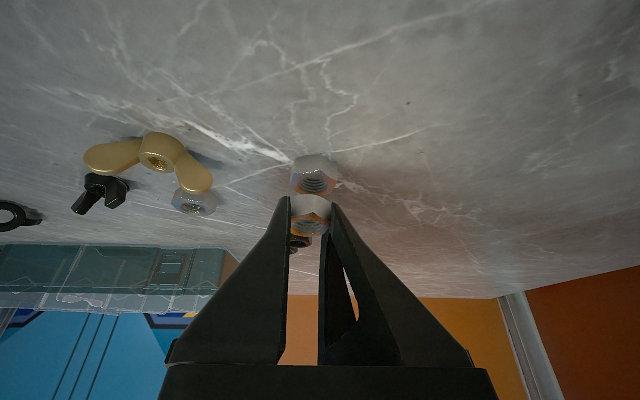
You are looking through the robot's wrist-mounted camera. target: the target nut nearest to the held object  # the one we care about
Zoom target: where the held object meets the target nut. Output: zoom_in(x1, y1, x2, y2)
zoom_in(280, 140, 380, 240)
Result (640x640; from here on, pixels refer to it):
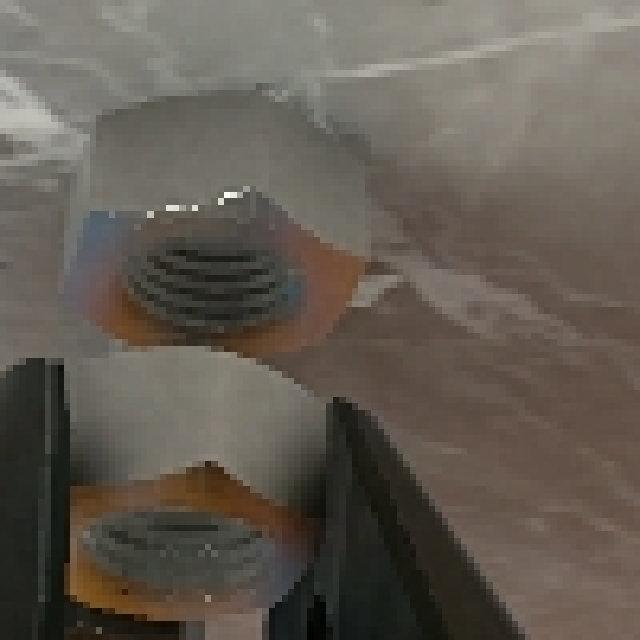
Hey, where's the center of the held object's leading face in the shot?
(180, 424)
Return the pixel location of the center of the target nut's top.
(210, 294)
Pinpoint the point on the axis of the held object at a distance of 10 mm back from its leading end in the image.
(174, 534)
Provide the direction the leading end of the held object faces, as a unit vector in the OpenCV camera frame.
[0.02, -0.84, 0.55]
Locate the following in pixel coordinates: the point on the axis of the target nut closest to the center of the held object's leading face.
(206, 411)
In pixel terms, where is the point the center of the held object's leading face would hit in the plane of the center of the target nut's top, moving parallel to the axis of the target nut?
(185, 308)
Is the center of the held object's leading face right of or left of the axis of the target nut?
Left
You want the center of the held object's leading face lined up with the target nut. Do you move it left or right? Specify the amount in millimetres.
Right, 2.1 mm
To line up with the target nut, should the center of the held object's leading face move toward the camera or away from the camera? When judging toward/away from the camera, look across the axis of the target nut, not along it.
Toward
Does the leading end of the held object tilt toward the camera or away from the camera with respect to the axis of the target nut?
Away
